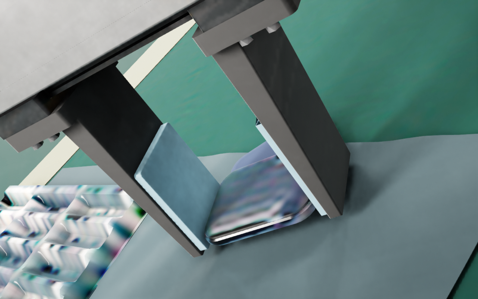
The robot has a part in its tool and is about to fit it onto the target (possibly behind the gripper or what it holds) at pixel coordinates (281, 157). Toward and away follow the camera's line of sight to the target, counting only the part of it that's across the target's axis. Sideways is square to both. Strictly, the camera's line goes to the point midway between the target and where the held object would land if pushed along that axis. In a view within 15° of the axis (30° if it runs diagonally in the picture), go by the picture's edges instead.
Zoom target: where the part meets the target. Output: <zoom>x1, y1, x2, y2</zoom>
<zoom>110, 0, 390, 280</zoom>
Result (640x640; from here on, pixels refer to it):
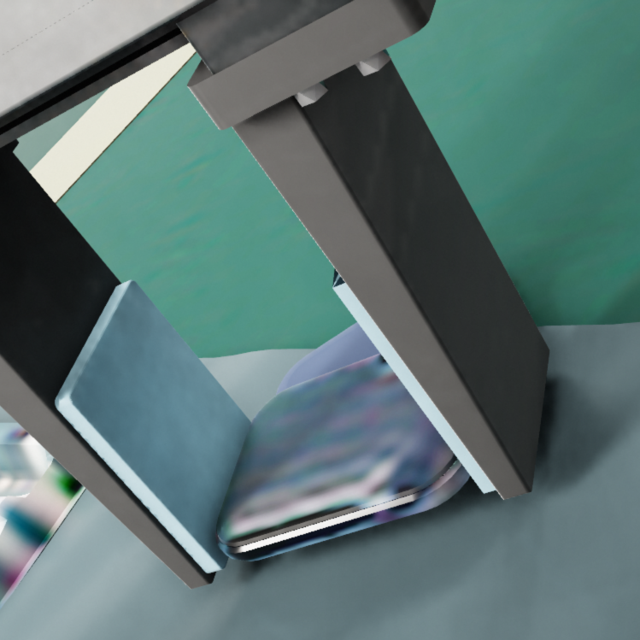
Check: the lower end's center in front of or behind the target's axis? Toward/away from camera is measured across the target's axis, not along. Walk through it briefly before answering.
Lower end at (365, 450), target at (393, 361)
Gap along the axis ≈ 2.1 mm
Pushed straight on, it lands at (373, 458)
Its miss has a component of 63.1 px toward the viewer
Scale that way ≈ 3.42 px/mm
Offset = 63.1 / 3.42 = 18.5 mm
=> in front
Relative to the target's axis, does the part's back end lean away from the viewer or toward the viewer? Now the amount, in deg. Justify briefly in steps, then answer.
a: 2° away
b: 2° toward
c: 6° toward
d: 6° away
If it were straight, the part would be seen about 56° from end-on
It's seen about 58° from end-on
Its back end leans 58 - 56 = 2° away from the viewer, so its lower end points toward the viewer
=> a
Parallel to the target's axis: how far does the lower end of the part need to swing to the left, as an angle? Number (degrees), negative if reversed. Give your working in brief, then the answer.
Lower end at (365, 450)
10 mm back along its center line: (329, 405)
If it were straight, that would be at (329, 407)
The difference has a component of 0.9 px to the right
At about 6.68 px/mm, that's 0.9 / 6.68 = 0.1 mm
Its back end leans asin(0.1 / 10) = 1° that way, so its lower end points to the left
=> -1
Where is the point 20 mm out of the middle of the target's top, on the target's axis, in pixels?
(326, 276)
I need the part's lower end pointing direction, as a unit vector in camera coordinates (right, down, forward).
[0.56, 0.70, 0.45]
